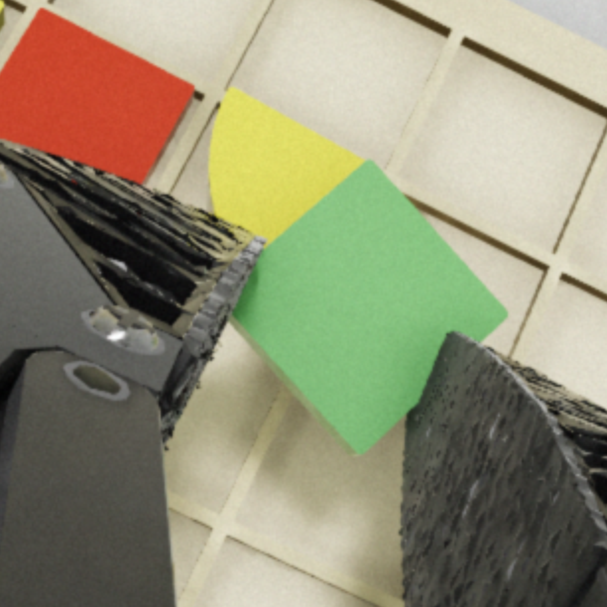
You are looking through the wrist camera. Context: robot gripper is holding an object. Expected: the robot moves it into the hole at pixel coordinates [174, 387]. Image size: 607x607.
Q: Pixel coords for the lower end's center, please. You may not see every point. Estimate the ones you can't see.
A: (357, 310)
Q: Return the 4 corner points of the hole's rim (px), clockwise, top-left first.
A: (130, 262), (301, 346), (219, 516), (40, 430)
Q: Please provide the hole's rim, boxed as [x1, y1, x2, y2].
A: [40, 262, 301, 516]
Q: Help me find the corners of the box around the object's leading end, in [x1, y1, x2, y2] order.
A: [208, 168, 498, 459]
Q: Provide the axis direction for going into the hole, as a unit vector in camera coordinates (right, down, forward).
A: [-0.18, 0.22, 0.96]
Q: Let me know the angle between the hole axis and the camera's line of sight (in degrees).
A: 11
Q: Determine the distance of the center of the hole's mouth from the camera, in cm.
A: 18.1 cm
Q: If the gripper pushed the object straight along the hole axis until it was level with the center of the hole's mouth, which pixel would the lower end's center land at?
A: (319, 360)
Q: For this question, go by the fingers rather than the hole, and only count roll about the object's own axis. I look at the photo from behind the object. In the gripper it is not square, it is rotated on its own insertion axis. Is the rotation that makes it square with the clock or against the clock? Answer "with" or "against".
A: against
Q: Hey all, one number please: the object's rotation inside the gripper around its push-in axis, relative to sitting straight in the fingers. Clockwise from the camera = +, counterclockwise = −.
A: 23°
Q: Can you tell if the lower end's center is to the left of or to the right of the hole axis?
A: right
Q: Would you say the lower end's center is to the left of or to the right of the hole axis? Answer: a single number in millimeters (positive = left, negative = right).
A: -21.4
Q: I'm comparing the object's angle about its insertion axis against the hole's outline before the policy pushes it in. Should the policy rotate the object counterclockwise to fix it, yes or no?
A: Yes.
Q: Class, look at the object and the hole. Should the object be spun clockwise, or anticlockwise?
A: anticlockwise
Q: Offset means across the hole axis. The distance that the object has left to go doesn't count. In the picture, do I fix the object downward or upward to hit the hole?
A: Fix it downward in the picture.
